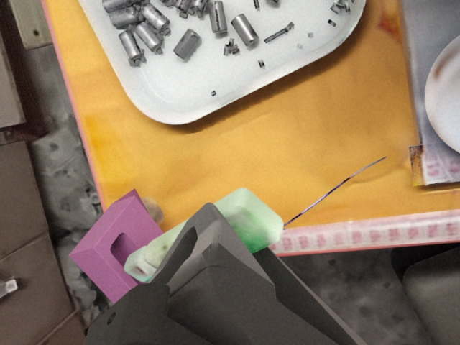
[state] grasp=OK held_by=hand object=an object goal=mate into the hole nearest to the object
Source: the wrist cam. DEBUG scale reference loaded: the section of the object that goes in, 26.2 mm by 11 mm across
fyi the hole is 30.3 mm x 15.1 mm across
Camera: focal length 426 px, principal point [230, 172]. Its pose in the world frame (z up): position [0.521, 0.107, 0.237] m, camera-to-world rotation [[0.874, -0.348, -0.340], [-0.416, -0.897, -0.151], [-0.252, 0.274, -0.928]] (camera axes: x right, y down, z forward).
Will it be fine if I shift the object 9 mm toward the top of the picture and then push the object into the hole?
No. Swing the object's back end 10° toward the bottom of the picture and 6° to the far side, pivoting on its leading end. Roll it 9° clockwise, as seen from its back end. Then make that move, and push it straight in.
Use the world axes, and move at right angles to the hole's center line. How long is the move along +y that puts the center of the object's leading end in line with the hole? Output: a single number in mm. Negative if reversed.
8
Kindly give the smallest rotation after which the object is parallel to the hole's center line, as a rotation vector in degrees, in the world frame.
[2, 2, -11]
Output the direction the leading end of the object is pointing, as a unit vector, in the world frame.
[-0.95, -0.20, -0.24]
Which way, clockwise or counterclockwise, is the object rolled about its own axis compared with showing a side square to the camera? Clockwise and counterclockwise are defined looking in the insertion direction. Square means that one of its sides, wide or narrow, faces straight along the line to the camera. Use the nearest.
Counterclockwise
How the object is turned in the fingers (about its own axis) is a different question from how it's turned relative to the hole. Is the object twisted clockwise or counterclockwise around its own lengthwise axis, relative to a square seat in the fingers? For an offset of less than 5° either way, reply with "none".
none
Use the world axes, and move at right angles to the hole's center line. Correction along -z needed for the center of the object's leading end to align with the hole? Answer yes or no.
Yes
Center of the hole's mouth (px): [133, 260]
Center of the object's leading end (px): [143, 275]
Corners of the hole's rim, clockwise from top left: [122, 229], [156, 269], [143, 291], [107, 249]
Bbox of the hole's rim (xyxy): [107, 229, 156, 291]
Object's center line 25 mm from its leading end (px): [173, 259]
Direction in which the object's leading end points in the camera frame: [-0.69, 0.44, 0.58]
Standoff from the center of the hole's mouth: 7 mm
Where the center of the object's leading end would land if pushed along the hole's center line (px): [134, 277]
